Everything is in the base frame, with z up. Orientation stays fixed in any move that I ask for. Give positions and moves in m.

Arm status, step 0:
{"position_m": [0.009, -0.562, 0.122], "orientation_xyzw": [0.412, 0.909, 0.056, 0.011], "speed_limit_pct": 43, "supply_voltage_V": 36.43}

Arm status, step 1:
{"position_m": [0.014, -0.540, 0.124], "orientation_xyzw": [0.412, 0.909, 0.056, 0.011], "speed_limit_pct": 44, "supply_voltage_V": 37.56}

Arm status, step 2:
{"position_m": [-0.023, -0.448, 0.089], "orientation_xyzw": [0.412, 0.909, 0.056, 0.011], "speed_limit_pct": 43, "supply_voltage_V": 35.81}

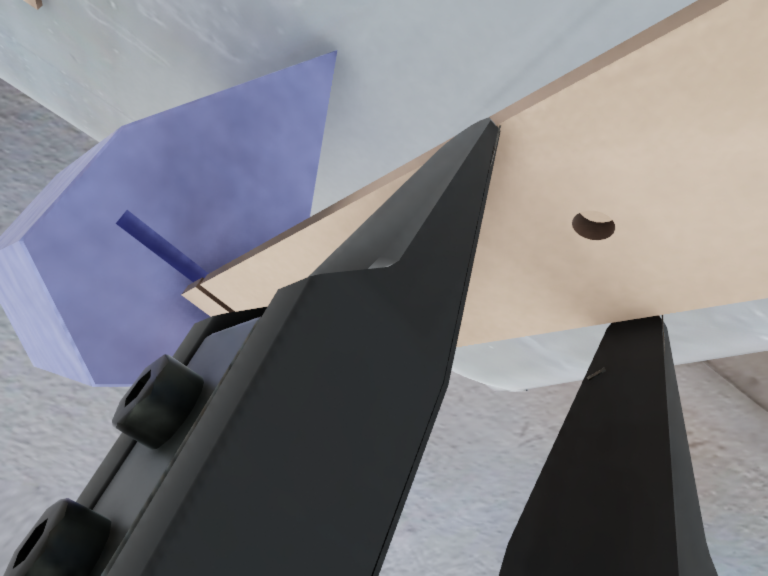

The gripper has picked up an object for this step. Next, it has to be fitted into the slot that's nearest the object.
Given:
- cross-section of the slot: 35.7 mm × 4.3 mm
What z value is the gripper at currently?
0.089
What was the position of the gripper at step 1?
[0.014, -0.540, 0.124]
